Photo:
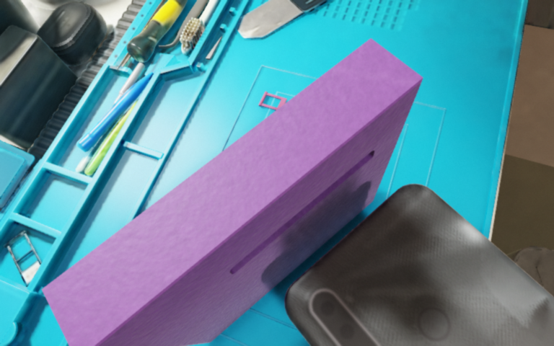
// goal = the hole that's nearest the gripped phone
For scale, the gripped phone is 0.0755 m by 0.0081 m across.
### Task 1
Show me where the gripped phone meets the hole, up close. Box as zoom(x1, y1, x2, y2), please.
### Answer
zoom(110, 26, 430, 346)
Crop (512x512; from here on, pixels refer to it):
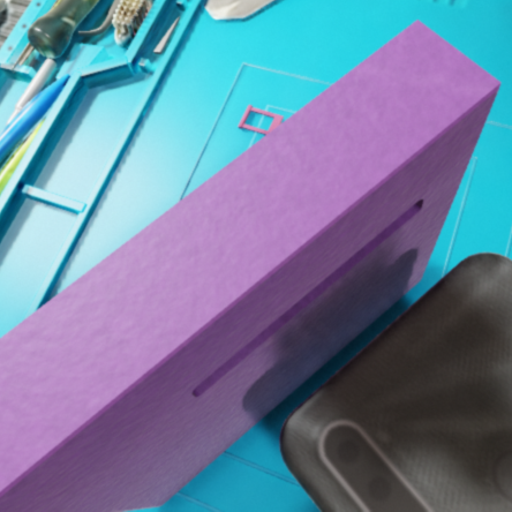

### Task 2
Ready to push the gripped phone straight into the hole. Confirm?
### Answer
Not yet. Move the gripped phone 0.0053 m to the left and 0.0060 m nearer to the camera. Then push it straight in.

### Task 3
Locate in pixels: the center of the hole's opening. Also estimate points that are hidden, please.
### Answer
x=313, y=294

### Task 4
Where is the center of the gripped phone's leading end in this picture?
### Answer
x=378, y=334

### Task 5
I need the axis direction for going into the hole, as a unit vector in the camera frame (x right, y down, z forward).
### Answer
[-0.63, -0.68, 0.37]

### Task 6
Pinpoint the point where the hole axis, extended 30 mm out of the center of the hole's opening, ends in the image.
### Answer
x=398, y=388

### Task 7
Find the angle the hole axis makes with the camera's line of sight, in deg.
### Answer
76 degrees

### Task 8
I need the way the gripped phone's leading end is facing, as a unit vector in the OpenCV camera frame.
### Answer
[-0.63, -0.68, 0.37]

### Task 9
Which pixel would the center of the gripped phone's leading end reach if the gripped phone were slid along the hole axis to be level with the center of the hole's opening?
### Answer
x=332, y=284

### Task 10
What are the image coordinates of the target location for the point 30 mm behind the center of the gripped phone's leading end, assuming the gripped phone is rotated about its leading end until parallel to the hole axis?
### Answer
x=470, y=431
